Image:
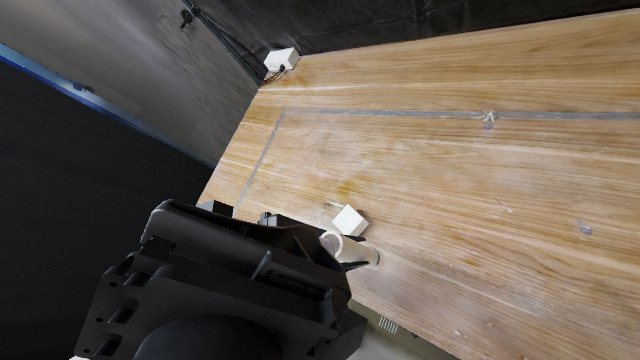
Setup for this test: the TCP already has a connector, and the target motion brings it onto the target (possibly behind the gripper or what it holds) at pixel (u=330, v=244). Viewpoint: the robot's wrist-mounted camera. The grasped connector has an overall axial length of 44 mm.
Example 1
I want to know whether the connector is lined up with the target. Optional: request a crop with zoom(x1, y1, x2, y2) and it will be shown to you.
zoom(270, 210, 370, 310)
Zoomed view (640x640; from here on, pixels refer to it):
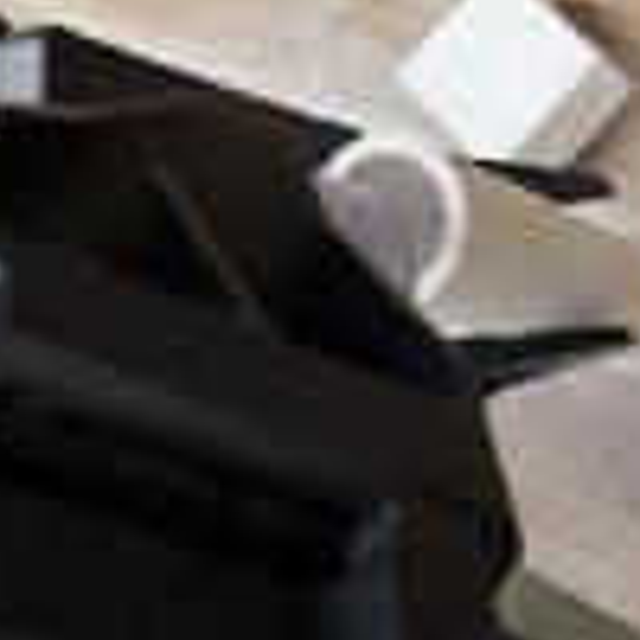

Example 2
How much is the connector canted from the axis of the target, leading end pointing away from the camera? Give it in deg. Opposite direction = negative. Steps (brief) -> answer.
If it were straight, the connector would be seen about 26° from end-on
It's seen about 52° from end-on
Its back end leans 52 - 26 = 26° away from the camera, so its leading end points toward the camera
Final answer: -26

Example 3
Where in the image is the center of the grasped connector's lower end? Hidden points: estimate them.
x=343, y=303

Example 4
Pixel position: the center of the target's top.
x=384, y=220

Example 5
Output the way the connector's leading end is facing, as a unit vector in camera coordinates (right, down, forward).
[0.78, 0.34, 0.52]

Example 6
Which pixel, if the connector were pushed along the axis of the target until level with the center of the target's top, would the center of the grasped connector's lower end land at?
x=372, y=308
